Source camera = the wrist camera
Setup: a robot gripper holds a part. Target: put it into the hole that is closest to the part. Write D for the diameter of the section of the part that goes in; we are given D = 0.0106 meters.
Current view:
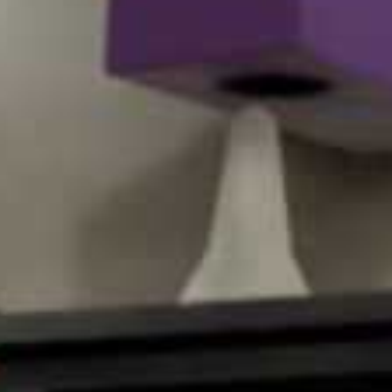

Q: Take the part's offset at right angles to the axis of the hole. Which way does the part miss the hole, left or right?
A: left

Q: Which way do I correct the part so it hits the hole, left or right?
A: right

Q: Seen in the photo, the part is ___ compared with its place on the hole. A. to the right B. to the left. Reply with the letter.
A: B

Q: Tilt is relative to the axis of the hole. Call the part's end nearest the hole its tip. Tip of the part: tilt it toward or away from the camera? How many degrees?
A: Toward, 9°

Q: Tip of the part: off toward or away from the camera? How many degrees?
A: Away, 9°

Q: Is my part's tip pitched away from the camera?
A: Yes.
